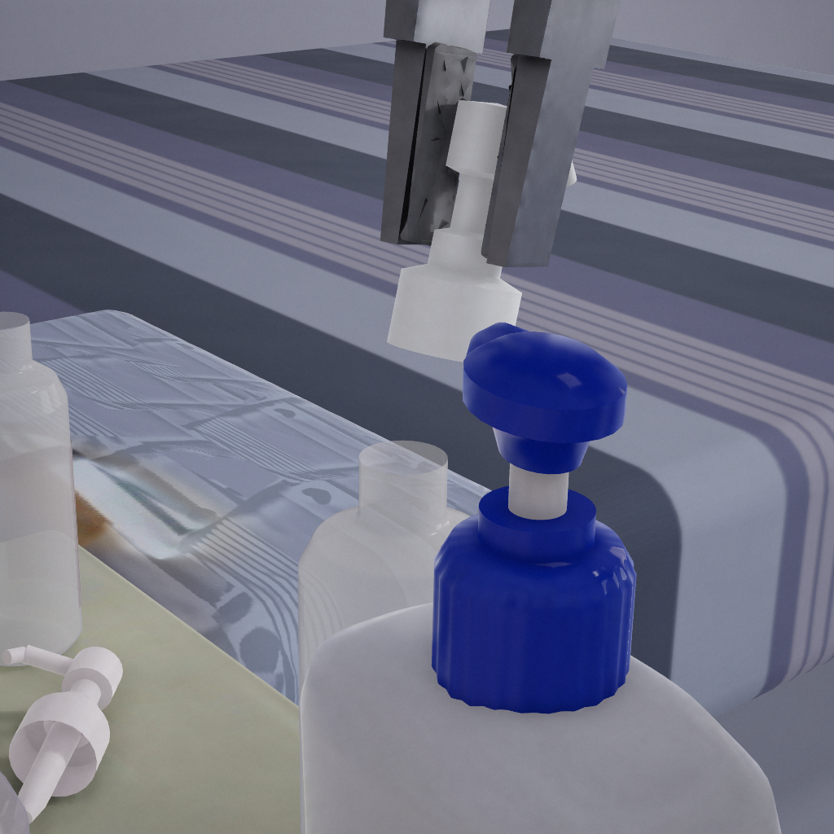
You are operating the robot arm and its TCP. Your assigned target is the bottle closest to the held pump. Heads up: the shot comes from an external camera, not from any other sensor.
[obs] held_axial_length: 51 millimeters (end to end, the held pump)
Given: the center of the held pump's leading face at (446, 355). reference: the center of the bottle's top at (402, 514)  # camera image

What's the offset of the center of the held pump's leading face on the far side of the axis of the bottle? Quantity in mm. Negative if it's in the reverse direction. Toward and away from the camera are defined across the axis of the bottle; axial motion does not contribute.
-7.6

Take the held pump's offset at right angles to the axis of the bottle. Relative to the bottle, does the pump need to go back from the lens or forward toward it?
Back from the lens, 7.6 mm.

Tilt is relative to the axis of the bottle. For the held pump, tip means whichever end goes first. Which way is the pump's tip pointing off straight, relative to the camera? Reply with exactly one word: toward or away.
toward

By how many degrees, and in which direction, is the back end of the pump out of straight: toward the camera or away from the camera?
15°, away from the camera

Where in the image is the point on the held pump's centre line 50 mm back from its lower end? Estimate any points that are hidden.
(502, 112)

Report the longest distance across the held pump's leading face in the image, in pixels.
123 px

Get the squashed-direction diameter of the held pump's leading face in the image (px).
8 px

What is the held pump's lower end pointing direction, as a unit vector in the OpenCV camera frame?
[-0.22, 0.97, 0.11]

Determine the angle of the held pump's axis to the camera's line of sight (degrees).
86°

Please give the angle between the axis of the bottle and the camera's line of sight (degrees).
65°

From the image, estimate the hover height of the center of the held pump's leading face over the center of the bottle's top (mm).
39.4 mm

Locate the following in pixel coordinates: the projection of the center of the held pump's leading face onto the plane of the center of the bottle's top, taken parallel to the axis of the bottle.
(441, 530)
